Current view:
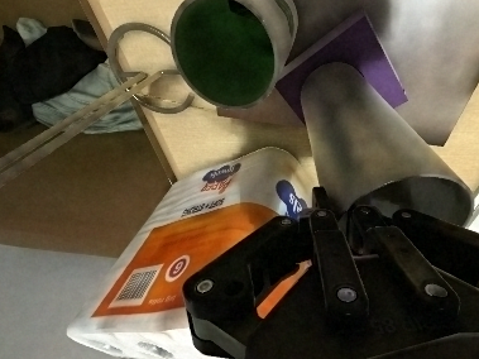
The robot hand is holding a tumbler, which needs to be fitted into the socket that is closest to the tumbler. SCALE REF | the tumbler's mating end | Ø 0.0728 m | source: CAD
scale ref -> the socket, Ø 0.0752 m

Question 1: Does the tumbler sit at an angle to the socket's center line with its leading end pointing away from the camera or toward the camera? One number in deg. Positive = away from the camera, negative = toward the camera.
1

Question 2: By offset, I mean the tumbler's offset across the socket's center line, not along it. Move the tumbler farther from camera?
Yes

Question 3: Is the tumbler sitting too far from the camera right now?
No

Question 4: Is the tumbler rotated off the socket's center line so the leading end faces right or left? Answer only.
left

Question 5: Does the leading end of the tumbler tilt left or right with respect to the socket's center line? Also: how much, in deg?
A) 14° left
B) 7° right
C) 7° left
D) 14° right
A
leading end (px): [332, 95]
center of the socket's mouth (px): [334, 95]
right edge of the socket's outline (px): [367, 96]
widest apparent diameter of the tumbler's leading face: 66 px
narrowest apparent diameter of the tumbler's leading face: 58 px
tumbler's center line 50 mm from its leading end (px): [342, 115]
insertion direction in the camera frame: [0.16, -0.66, 0.74]
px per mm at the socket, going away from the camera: 0.8

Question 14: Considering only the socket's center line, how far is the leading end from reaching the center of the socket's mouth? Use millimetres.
Hard to tell at this size: about 0 to 19 mm. A closer look would settle it.
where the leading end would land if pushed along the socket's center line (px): [332, 91]
